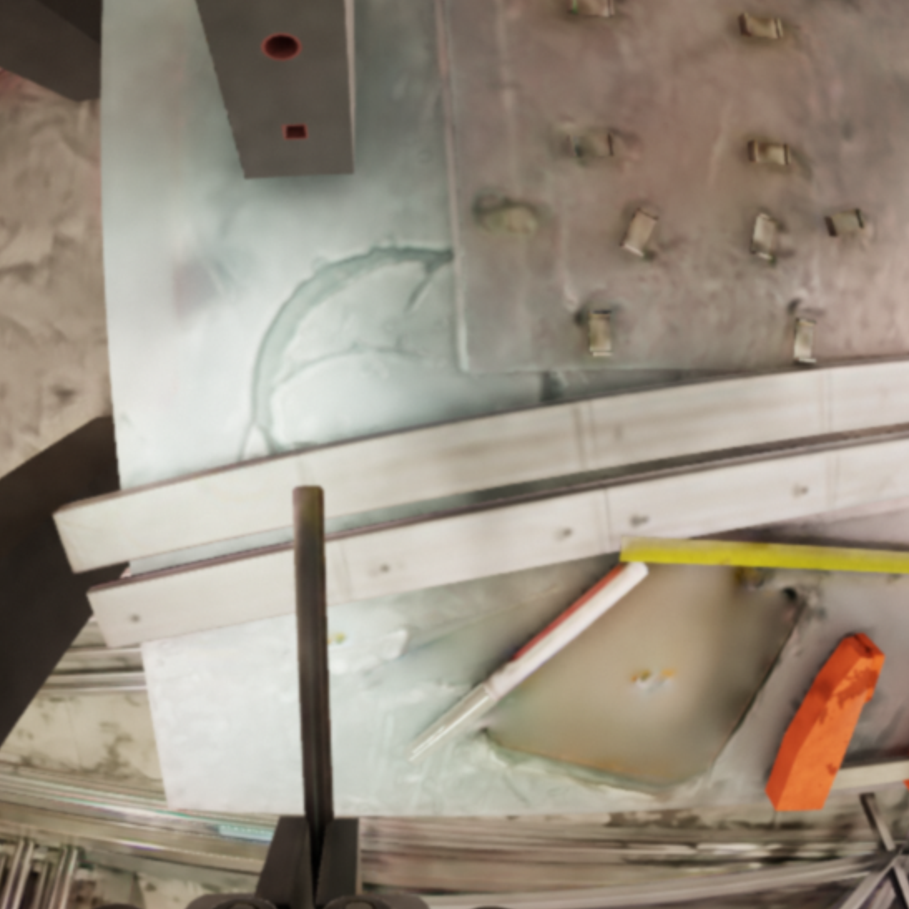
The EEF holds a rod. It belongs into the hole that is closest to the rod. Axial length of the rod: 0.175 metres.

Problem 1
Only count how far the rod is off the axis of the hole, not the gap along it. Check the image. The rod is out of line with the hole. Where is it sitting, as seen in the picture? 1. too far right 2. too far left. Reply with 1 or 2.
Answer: 1
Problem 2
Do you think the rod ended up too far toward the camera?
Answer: No
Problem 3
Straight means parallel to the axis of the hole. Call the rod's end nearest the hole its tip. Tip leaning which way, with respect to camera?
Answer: Toward the camera.
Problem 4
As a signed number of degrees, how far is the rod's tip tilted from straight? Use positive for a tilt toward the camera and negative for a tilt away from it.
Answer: +11°
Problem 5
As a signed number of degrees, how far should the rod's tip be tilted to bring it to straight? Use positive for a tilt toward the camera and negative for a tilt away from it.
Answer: -11°
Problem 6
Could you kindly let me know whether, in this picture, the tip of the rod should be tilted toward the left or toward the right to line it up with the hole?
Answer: The tip should be tilted toward the right.
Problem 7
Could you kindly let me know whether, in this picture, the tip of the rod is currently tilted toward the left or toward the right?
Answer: The tip is tilted toward the left.
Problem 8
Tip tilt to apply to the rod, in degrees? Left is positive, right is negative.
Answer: -2°
